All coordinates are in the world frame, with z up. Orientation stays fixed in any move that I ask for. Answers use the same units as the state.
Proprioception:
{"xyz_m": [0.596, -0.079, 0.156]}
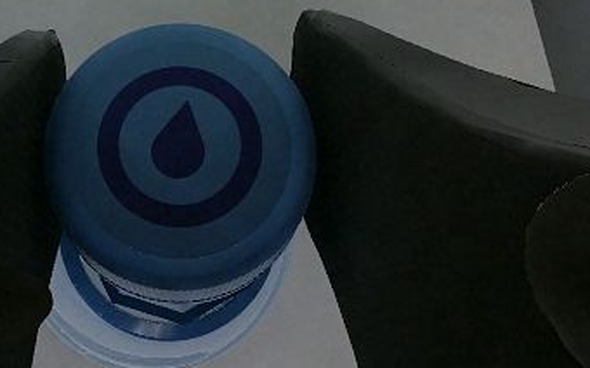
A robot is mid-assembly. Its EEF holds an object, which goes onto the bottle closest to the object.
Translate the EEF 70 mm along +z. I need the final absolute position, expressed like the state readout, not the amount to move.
[0.596, -0.079, 0.226]
